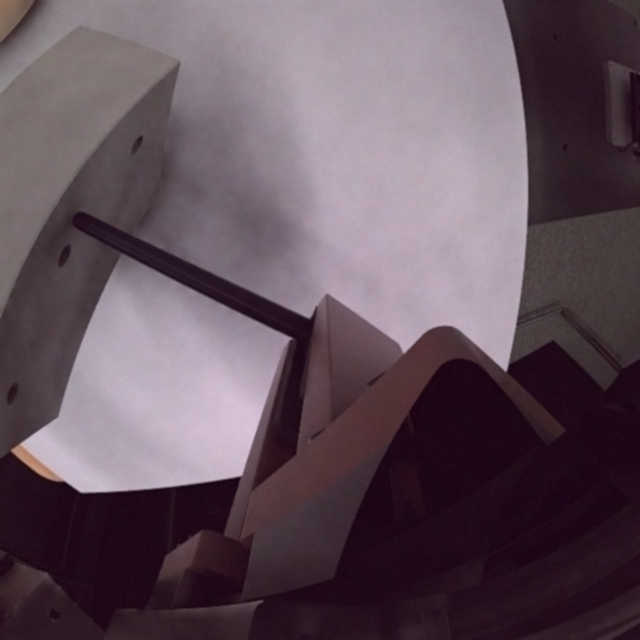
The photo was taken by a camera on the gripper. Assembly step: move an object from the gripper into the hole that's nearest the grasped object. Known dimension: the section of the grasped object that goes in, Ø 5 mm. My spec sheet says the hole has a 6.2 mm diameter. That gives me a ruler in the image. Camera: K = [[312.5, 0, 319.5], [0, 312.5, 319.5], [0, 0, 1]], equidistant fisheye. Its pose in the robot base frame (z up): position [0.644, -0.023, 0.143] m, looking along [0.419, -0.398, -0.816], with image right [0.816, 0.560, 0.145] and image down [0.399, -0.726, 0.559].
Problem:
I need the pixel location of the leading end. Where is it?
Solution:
(73, 217)
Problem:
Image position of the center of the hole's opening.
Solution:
(64, 255)
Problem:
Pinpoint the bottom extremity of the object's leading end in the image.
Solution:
(69, 225)
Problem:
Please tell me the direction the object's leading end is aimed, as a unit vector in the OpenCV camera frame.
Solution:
[-0.79, -0.40, -0.47]
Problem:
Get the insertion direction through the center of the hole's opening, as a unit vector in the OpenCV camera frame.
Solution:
[-0.82, -0.40, -0.42]
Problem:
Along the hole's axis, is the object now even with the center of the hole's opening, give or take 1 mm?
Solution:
Yes
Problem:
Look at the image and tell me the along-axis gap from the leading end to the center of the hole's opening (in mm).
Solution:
0.3 mm
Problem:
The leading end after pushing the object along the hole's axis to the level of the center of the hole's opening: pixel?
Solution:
(72, 216)
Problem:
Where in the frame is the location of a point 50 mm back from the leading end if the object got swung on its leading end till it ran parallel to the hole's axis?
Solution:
(259, 306)
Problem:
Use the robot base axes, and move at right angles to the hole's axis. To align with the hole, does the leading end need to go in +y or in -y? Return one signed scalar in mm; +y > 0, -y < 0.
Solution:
-10.9
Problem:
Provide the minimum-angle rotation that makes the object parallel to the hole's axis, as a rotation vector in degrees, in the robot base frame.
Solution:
[0, -3, 2]
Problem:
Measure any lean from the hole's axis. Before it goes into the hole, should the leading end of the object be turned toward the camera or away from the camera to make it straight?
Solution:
away
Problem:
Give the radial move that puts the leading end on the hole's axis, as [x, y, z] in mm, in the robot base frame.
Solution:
[0.0, -10.9, -0.5]
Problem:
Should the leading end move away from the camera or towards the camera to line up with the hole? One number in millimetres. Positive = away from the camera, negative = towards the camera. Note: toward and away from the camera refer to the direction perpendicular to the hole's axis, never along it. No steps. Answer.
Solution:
6.2
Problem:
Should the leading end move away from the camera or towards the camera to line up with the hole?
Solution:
Away
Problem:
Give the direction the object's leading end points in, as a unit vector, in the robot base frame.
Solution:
[-1.00, 0.04, 0.05]
